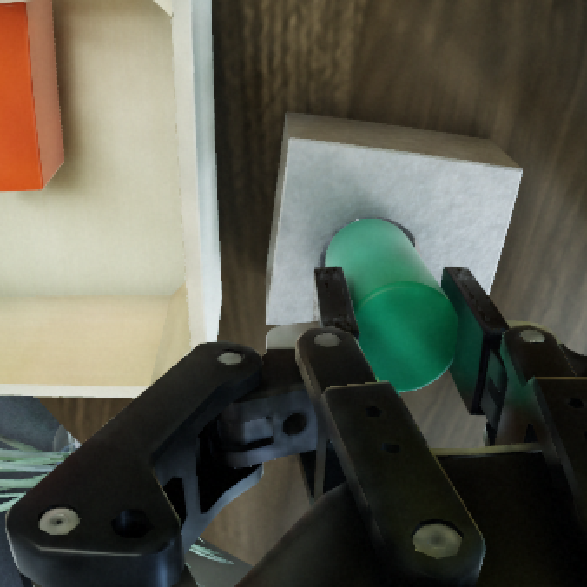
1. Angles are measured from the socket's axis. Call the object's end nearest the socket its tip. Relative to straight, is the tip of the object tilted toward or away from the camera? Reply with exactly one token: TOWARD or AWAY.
AWAY
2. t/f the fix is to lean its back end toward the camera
false
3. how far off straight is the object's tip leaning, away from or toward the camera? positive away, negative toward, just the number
+8.5°
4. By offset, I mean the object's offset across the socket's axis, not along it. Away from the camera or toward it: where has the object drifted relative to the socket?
Toward it
